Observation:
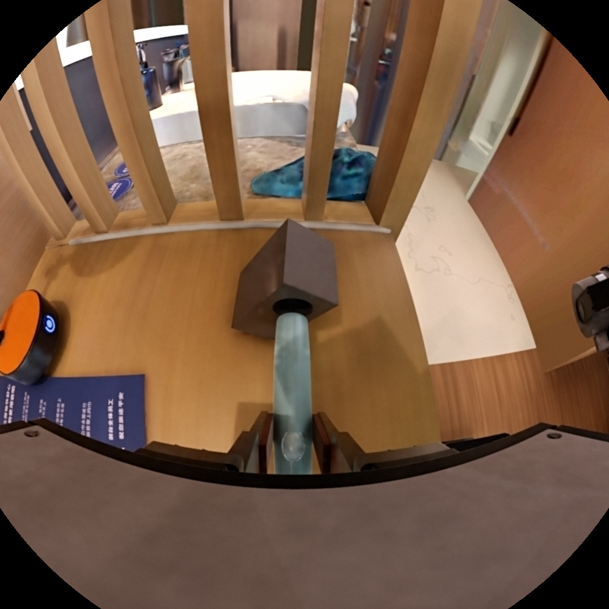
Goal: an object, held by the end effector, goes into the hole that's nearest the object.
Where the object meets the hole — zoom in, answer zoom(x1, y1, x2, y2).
zoom(240, 260, 430, 450)
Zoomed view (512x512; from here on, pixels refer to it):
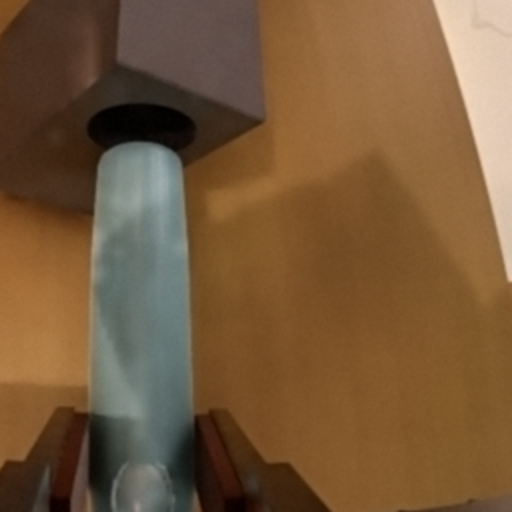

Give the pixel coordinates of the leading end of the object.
(140, 156)

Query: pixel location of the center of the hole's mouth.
(141, 131)

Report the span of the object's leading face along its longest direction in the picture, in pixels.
78

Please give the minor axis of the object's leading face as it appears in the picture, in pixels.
35

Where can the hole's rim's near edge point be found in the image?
(143, 103)

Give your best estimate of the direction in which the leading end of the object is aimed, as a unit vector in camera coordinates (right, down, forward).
[-0.02, -0.87, 0.49]

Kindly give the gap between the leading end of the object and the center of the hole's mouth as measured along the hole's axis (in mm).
5.0

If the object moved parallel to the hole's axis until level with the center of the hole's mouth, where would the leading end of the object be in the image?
(140, 137)

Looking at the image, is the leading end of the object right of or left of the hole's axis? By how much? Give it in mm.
0.2 mm left

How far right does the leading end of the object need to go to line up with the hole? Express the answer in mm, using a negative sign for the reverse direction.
0.2

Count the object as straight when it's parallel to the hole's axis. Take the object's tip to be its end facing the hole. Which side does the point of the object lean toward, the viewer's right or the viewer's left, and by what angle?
The viewer's left, 2°

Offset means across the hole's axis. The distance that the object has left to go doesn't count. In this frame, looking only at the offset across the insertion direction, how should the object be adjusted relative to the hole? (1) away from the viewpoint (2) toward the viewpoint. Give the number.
2
